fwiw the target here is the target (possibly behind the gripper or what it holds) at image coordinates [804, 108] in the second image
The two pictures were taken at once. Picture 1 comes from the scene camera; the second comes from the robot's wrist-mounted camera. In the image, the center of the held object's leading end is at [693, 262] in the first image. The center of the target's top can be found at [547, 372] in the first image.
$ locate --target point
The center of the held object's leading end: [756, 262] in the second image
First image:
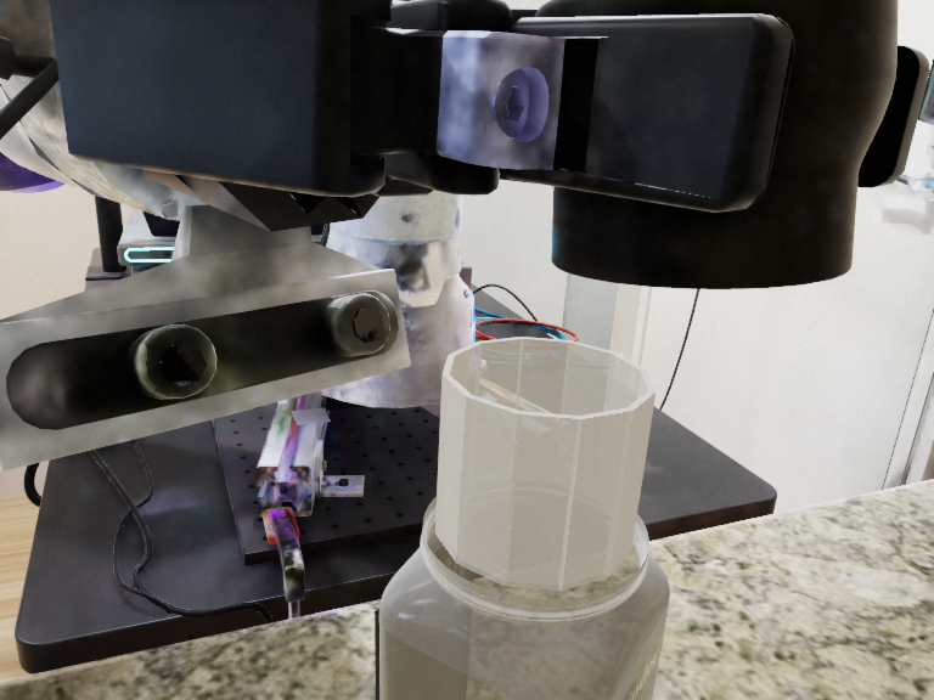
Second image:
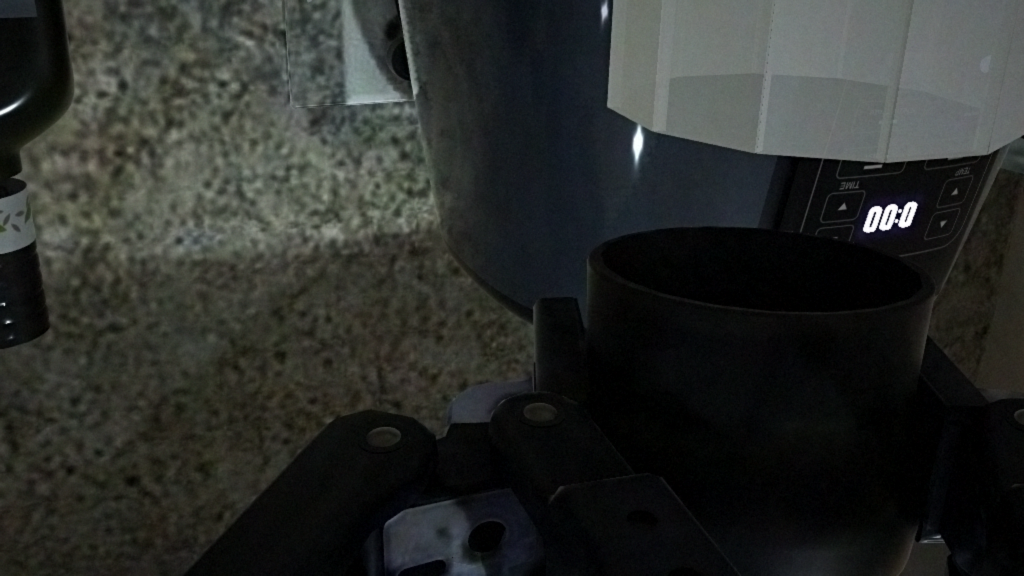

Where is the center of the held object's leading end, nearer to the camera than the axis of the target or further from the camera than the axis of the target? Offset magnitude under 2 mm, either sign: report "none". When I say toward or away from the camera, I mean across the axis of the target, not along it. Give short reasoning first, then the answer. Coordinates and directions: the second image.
The second image: leading end at [756, 262], target at [804, 108]
The first image: leading end at [693, 262], target at [547, 372]
Let g be the gap along the axis, d the offset away from the second image's camera, and s the offset to the right in the second image
s ≈ -3.2 mm
In the second image it looks 21.4 mm out along the axis: 0.98 g - 0.2 d = 21.4
In the first image it looks 22.0 mm across the axis (right is positive): 0.92 d + 0.39 s = 22.0
Solving: g = 27.0 mm, d = 25.3 mm
So: further
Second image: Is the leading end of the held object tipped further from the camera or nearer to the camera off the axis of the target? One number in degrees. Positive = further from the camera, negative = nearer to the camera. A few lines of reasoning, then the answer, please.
Leading end at [756, 262]
30 mm back along its center line: [738, 458]
If it were straight, that would be at [733, 448]
The difference has a component of 10.1 px nearer to the camera
At about 3.49 px/mm, that's 10.1 / 3.49 = 2.9 mm
Its back end leans asin(2.9 / 30) = 6° that way, so its leading end points further from the camera
So: 6
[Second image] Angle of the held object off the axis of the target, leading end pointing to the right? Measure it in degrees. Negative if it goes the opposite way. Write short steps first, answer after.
Leading end at [756, 262]
30 mm back along its center line: [738, 458]
If it were straight, that would be at [733, 448]
The difference has a component of 6.1 px to the right
At about 6.92 px/mm, that's 6.1 / 6.92 = 0.9 mm
Its back end leans asin(0.9 / 30) = 2° that way, so its leading end points to the left
So: -2
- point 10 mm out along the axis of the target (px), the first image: [552, 324]
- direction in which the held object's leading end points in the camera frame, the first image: [0.01, 0.96, 0.28]
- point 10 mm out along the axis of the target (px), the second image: [792, 199]
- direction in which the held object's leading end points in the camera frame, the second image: [0.02, -0.96, -0.29]
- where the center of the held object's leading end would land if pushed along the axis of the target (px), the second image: [781, 65]
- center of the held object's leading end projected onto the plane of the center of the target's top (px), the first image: [669, 411]
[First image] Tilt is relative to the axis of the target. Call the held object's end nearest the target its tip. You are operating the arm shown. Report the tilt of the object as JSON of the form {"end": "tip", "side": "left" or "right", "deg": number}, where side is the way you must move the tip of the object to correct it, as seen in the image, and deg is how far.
{"end": "tip", "side": "left", "deg": 5}
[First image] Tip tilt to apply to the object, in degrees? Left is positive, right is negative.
+5°
